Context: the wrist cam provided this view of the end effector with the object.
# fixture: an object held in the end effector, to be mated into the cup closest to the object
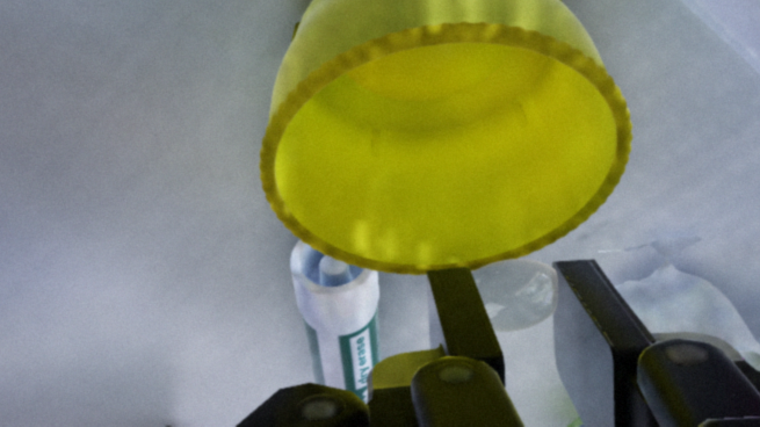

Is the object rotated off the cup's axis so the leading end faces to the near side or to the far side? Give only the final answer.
Near side
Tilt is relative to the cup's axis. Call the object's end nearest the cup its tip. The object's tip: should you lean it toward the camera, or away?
away
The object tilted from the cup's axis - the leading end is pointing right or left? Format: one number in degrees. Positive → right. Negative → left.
-0.6
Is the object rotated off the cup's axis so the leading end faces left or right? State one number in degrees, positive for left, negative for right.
0.6
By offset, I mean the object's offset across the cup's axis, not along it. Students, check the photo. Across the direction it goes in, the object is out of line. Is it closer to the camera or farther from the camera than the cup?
Farther
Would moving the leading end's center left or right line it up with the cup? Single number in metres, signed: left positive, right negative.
0.0072
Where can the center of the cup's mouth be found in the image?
(445, 171)
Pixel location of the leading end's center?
(507, 282)
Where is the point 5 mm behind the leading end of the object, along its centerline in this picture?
(512, 306)
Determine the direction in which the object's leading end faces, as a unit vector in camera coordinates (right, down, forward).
[-0.06, -0.80, 0.60]
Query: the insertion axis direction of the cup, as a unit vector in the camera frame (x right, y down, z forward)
[-0.04, -0.76, 0.65]
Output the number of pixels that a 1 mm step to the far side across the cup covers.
4.0
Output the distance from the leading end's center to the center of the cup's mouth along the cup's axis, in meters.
0.0031
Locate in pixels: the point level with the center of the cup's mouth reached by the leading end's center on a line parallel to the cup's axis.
(504, 267)
